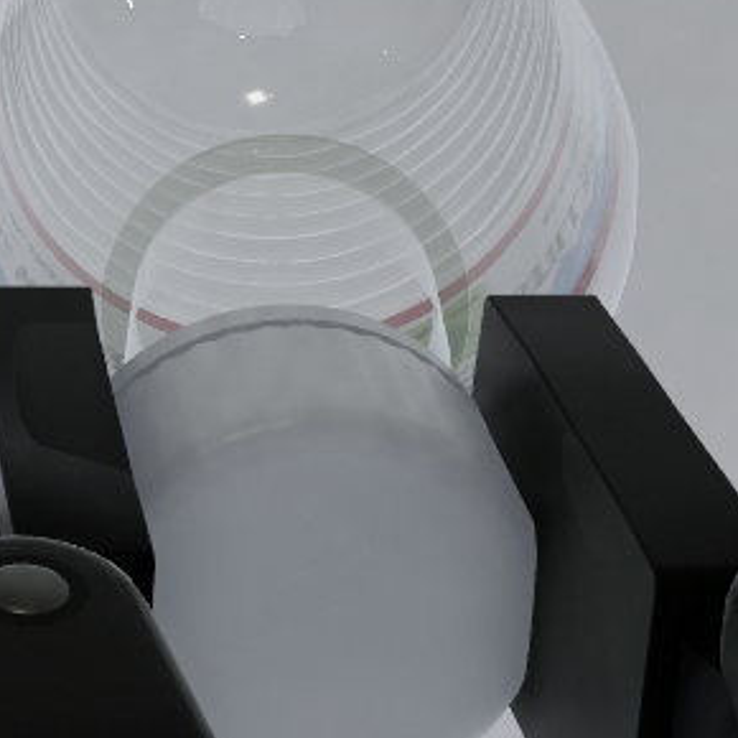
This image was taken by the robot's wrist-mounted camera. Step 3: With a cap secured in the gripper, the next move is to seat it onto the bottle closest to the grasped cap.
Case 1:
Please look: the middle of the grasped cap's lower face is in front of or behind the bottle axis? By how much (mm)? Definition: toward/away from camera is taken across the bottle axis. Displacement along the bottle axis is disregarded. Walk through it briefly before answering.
Leading end at (273, 502), bottle at (283, 314)
Gap along the axis ≈ 46.2 mm
Pushed straight on, it lands at (266, 280)
Its miss has a component of 33.6 px toward the viewer
Scale that way ≈ 11.68 px/mm
Offset = 33.6 / 11.68 = 2.9 mm
Answer: In front, 2.9 mm

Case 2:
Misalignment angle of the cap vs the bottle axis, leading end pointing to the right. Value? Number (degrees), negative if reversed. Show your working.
Leading end at (273, 502)
10 mm back along its center line: (300, 579)
If it were straight, that would be at (275, 567)
The difference has a component of 24.9 px to the right
At about 16.82 px/mm, that's 24.9 / 16.82 = 1.5 mm
Its tail end leans asin(1.5 / 10) = 9° that way, so its leading end points to the left
Answer: -9

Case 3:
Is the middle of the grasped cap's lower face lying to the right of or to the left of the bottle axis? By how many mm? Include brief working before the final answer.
Leading end at (273, 502), bottle at (283, 314)
Gap along the axis ≈ 46.2 mm
Pushed straight on, it lands at (266, 280)
Its miss has a component of 15.2 px to the left
Scale that way ≈ 12.57 px/mm
Offset = 15.2 / 12.57 = 1.2 mm
Answer: Left, 1.2 mm

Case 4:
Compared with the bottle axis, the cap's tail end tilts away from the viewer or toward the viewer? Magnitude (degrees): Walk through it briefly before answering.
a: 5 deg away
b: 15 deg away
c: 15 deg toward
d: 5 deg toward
Leading end at (273, 502)
10 mm back along its center line: (300, 579)
If it were straight, that would be at (275, 567)
The difference has a component of 14.2 px away from the viewer
At about 15.13 px/mm, that's 14.2 / 15.13 = 0.9 mm
Its tail end leans asin(0.9 / 10) = 5° that way, so its leading end points toward the viewer
Answer: a

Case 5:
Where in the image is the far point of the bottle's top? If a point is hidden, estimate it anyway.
(289, 484)

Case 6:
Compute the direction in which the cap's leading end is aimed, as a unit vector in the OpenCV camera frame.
[0.03, -0.37, 0.93]

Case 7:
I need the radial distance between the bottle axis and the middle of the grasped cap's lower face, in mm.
3.1 mm
